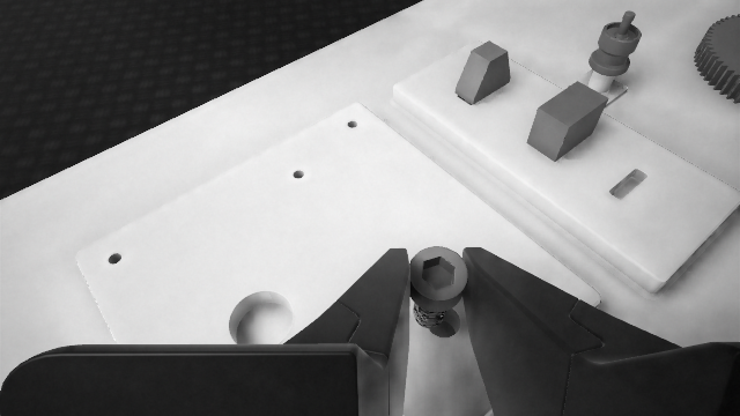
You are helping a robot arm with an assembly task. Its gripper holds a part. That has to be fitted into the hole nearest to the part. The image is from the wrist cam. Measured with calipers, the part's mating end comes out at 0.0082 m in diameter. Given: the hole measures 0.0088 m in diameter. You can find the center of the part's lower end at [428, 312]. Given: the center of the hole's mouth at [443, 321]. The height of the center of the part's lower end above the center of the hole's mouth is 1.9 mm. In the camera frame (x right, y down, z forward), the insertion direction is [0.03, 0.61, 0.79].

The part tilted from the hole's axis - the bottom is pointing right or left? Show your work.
Bottom at [428, 312]
20 mm back along its center line: [435, 285]
If it were straight, that would be at [434, 275]
The difference has a component of 2.4 px right
At about 4.38 px/mm, that's 2.4 / 4.38 = 0.5 mm
Its upper end leans asin(0.5 / 20) = 1° that way, so its bottom points left
Final answer: left

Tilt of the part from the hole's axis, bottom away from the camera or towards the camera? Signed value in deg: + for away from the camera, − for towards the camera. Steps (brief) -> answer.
If it were straight, the part would be seen about 26° from end-on
It's seen about 18° from end-on
Its upper end leans 26 - 18 = 8° towards the camera, so its bottom points away from the camera
Final answer: 8

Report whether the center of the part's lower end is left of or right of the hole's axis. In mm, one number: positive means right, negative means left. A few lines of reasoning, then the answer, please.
Bottom at [428, 312], hole at [443, 321]
Gap along the axis ≈ 1.9 mm
Pushed straight in, it lands at [428, 315]
Its miss has a component of 16.0 px left
Scale that way ≈ 3.78 px/mm
Offset = 16.0 / 3.78 = 4.2 mm
Final answer: -4.2

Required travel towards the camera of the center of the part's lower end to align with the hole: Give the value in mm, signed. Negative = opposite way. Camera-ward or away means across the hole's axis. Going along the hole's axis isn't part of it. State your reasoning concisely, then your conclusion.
Bottom at [428, 312], hole at [443, 321]
Gap along the axis ≈ 1.9 mm
Pushed straight in, it lands at [428, 315]
Its miss has a component of 1.6 px away from the camera
Scale that way ≈ 3.43 px/mm
Offset = 1.6 / 3.43 = 0.5 mm
Final answer: 0.5
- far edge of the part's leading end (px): [431, 298]
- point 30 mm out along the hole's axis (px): [456, 262]
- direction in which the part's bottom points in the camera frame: [0.03, 0.51, 0.86]
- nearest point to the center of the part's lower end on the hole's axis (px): [444, 318]
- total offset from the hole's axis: 4.3 mm
